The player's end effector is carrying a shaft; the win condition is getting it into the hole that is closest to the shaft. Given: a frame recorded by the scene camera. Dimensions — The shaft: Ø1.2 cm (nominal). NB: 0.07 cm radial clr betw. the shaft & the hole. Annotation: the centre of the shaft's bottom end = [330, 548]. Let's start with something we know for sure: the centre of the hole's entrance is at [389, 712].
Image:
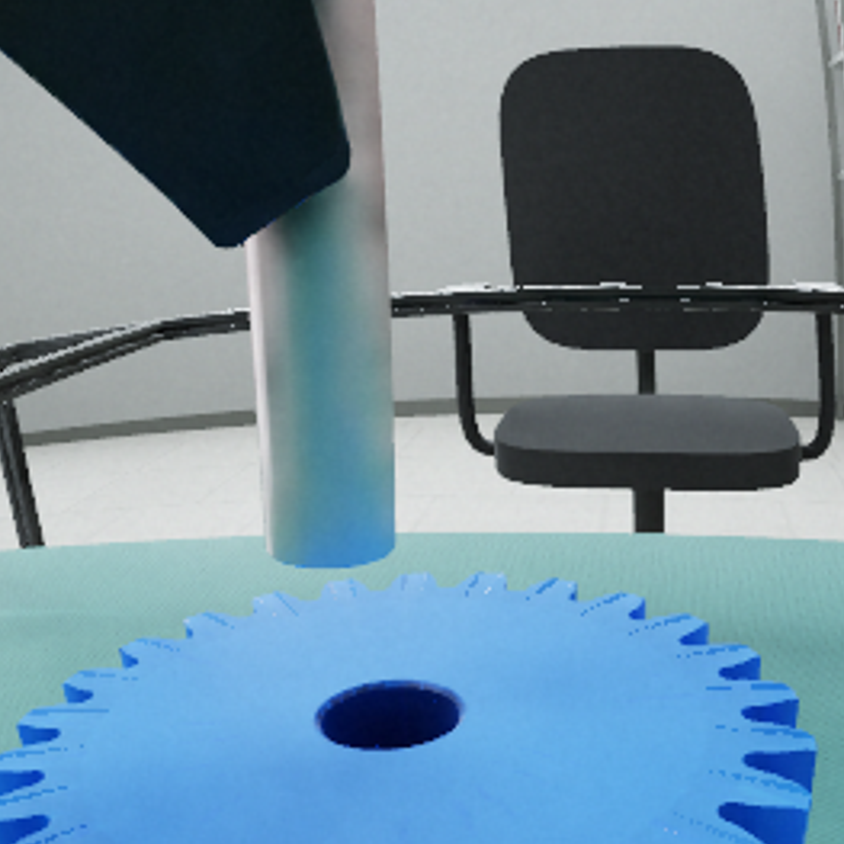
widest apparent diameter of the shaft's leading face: 130 px
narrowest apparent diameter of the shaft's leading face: 42 px
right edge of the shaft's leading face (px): [396, 546]
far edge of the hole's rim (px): [385, 682]
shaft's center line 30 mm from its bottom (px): [314, 218]
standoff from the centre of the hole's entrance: 16 mm
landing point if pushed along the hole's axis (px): [349, 707]
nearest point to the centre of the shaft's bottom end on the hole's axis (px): [373, 551]
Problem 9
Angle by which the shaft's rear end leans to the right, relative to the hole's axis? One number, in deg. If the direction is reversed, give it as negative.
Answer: 5
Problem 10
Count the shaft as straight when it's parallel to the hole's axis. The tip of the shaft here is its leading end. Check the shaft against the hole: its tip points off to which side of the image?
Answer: Left
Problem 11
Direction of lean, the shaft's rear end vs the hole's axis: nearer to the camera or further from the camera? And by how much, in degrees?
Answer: nearer, 1°
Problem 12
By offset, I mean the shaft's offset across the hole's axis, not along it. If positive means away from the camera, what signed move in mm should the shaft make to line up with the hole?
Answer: -2 mm
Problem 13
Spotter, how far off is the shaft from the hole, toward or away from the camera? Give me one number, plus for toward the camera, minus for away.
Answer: -2 mm
